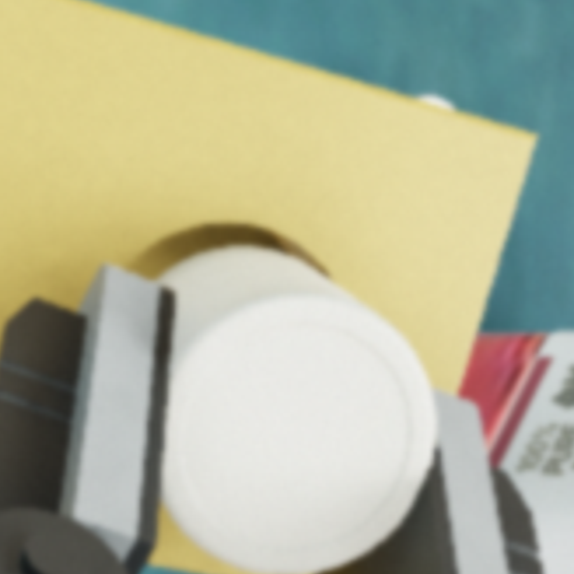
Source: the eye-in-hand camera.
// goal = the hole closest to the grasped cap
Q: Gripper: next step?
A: Tilt the grasped cap's rear end 4° right, pivoting on its leading end. Then guide it straight in.
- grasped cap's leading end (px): (238, 372)
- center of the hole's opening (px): (221, 360)
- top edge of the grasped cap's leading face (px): (238, 245)
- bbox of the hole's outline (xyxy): [85, 222, 352, 493]
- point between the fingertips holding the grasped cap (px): (248, 449)
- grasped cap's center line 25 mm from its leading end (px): (294, 436)
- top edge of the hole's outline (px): (221, 222)
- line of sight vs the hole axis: 19°
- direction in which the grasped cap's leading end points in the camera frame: [-0.20, -0.27, 0.94]
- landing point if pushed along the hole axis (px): (222, 359)
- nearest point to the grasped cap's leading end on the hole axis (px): (238, 373)
